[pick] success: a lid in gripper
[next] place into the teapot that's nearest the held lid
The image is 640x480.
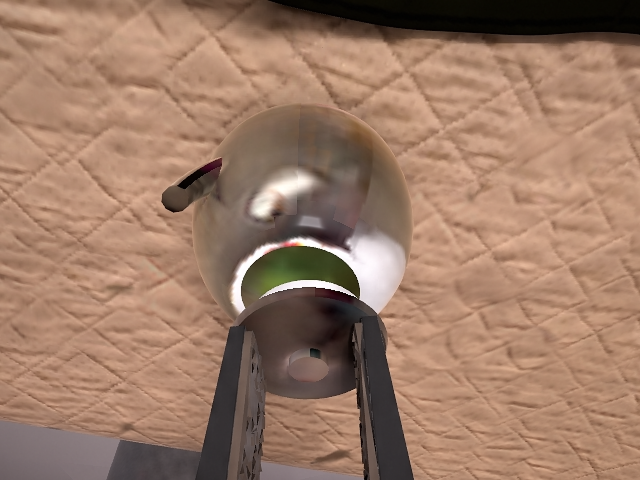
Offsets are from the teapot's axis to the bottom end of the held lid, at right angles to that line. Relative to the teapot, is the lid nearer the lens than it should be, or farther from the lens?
Nearer
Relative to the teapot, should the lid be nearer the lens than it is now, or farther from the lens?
Farther
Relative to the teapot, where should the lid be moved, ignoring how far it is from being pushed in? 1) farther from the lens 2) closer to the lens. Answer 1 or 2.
1
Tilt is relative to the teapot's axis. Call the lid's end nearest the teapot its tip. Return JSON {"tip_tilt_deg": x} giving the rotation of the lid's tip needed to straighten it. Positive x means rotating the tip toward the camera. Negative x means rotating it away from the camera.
{"tip_tilt_deg": -3}
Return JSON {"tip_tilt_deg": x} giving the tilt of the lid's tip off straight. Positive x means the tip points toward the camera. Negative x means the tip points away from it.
{"tip_tilt_deg": 3}
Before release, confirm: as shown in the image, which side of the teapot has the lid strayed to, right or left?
Right
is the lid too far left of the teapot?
no
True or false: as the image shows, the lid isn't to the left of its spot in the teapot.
True
